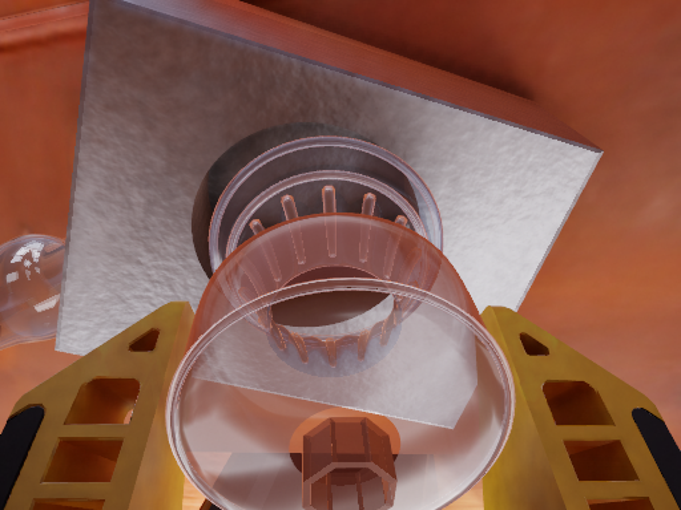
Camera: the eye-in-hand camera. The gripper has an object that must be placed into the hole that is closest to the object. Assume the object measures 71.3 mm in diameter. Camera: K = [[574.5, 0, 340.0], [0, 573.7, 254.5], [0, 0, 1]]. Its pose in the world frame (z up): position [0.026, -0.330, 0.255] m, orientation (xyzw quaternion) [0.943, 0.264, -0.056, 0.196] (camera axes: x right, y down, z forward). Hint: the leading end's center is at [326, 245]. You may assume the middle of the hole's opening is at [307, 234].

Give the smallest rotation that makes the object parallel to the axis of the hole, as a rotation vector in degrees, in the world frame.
[0, -1, 0]
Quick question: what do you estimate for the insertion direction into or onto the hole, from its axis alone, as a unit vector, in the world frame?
[-0.29, 0.00, -0.96]
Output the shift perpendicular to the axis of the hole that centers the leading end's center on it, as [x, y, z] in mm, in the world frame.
[-5.3, -2.6, 1.6]
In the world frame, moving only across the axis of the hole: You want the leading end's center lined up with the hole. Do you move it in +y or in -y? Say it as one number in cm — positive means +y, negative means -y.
-0.26
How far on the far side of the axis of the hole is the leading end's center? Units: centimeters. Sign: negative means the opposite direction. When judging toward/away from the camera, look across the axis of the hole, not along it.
+0.04
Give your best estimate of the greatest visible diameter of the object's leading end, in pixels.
230 px
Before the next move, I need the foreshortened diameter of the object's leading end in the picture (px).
202 px
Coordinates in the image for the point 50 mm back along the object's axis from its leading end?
[336, 347]
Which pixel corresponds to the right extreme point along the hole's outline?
[420, 230]
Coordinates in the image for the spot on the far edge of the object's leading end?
[329, 337]
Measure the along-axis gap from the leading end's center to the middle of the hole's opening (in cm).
0.77 cm
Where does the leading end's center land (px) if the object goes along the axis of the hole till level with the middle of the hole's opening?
[326, 234]
